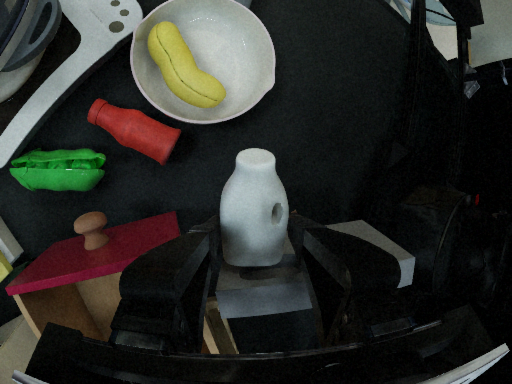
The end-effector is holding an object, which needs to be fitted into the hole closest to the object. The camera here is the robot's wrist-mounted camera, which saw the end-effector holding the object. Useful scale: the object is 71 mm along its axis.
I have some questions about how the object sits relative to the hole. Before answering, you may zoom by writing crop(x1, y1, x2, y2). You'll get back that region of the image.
crop(150, 140, 330, 320)
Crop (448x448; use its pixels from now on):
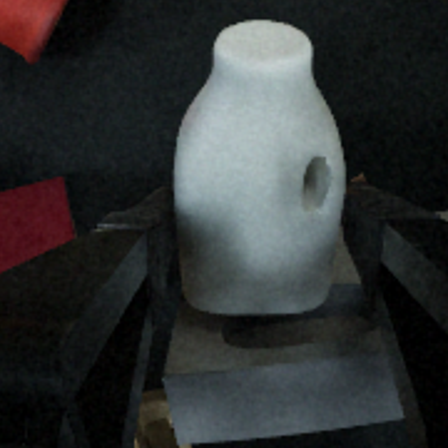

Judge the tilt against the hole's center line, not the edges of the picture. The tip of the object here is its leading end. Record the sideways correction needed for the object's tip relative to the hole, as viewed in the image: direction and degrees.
Right, 7°

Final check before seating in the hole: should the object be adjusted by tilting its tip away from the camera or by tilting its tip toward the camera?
It should be adjusted by tilting its tip 26° toward the camera.

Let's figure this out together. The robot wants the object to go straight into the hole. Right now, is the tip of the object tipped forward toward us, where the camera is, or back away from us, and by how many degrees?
Back away from us, 26 degrees.

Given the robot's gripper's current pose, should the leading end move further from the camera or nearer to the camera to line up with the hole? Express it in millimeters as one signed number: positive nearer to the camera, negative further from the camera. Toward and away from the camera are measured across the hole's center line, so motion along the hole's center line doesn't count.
2.5

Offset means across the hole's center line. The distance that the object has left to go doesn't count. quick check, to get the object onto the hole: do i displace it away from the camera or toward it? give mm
toward the camera, 2.5 mm
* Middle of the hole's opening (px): (300, 313)
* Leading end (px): (255, 273)
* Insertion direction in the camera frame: [0.11, 0.98, 0.18]
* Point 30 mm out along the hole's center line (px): (289, 211)
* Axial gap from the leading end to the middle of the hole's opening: 12.6 mm
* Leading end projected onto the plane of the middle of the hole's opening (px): (260, 314)
